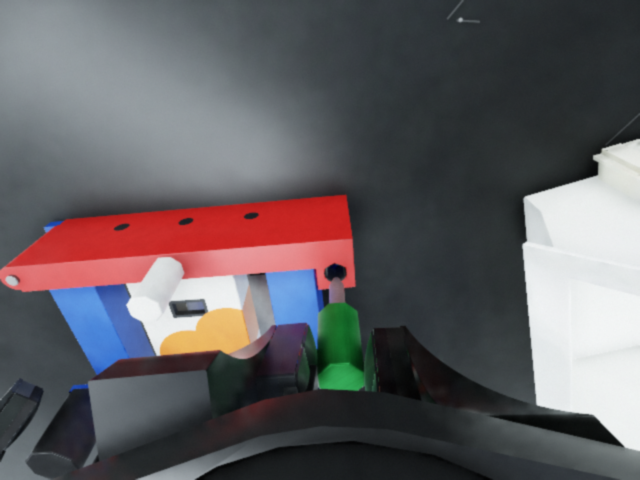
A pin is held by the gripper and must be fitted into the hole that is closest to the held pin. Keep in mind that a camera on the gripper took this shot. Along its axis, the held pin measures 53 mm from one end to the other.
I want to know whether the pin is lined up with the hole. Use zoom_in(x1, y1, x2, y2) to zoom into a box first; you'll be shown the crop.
zoom_in(280, 250, 380, 350)
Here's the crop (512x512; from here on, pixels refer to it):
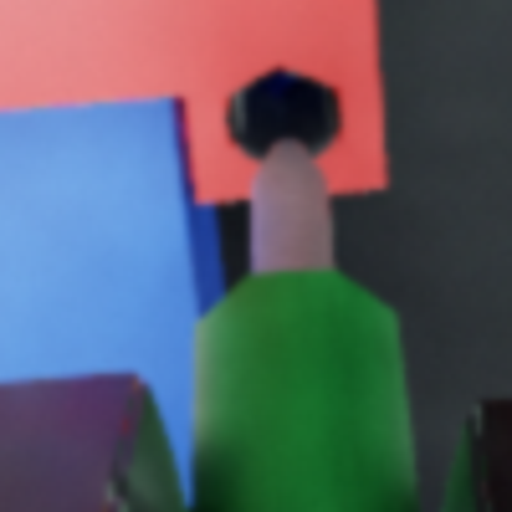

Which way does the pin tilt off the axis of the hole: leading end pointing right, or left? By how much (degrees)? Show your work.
Leading end at [287, 152]
30 mm back along its center line: [300, 401]
If it were straight, that would be at [303, 417]
The difference has a component of 2.4 px left
At about 14.79 px/mm, that's 2.4 / 14.79 = 0.2 mm
Its tail end leans asin(0.2 / 30) = 0° that way
Final answer: 0 degrees

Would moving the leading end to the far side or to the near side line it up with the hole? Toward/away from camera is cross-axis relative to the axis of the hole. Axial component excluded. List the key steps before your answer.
Leading end at [287, 152], hole at [283, 121]
Gap along the axis ≈ 2.0 mm
Pushed straight in, it lands at [286, 137]
Its miss has a component of 16.5 px to the far side
Scale that way ≈ 9.95 px/mm
Offset = 16.5 / 9.95 = 1.7 mm
Final answer: near side

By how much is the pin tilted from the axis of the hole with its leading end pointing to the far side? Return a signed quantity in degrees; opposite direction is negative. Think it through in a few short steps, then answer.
If it were straight, the pin would be seen about 37° from end-on
It's seen about 34° from end-on
Its tail end leans 37 - 34 = 3° to the near side, so its leading end points to the far side
Final answer: 3

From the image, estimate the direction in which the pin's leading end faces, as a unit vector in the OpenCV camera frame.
[0.01, -0.47, 0.88]

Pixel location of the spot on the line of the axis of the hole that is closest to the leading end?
[284, 135]

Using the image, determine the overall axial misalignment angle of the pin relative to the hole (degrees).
3 degrees
